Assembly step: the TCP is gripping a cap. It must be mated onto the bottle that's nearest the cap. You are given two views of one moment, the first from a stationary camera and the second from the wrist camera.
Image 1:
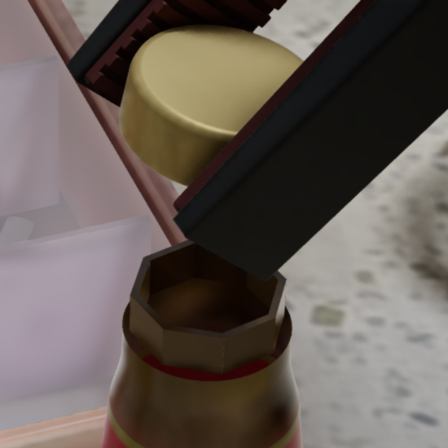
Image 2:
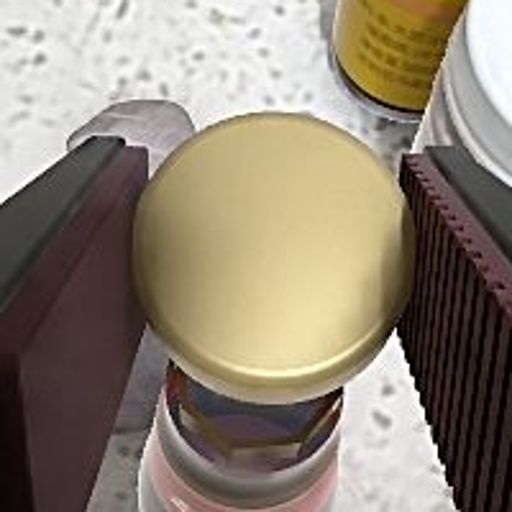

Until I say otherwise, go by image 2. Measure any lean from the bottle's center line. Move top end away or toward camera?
away
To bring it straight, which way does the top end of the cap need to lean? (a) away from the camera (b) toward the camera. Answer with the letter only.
a
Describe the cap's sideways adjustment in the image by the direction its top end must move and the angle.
Right, 2°
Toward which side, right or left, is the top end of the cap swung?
left
